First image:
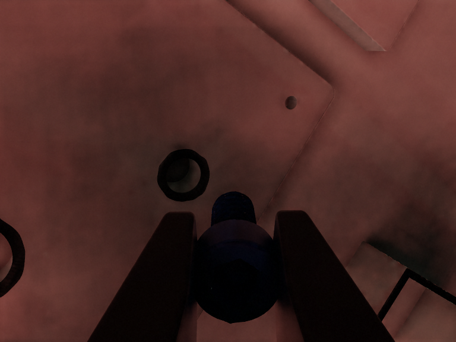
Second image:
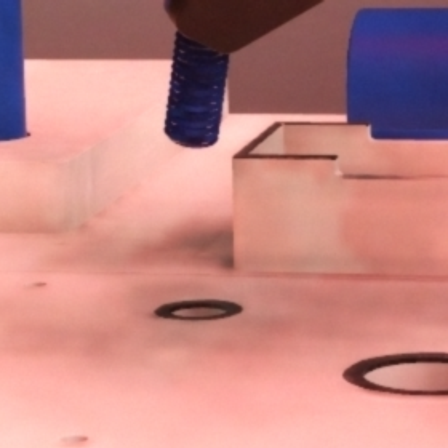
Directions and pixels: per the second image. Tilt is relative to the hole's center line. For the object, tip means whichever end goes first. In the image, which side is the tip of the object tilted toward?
Left
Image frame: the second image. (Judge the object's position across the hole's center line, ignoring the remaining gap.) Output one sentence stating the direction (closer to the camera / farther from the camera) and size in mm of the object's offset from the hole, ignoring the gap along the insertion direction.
The object is 2.4 mm farther from the camera.
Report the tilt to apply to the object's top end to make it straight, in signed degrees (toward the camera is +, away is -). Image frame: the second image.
-20°
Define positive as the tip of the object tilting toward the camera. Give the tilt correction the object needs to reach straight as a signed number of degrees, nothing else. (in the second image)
20
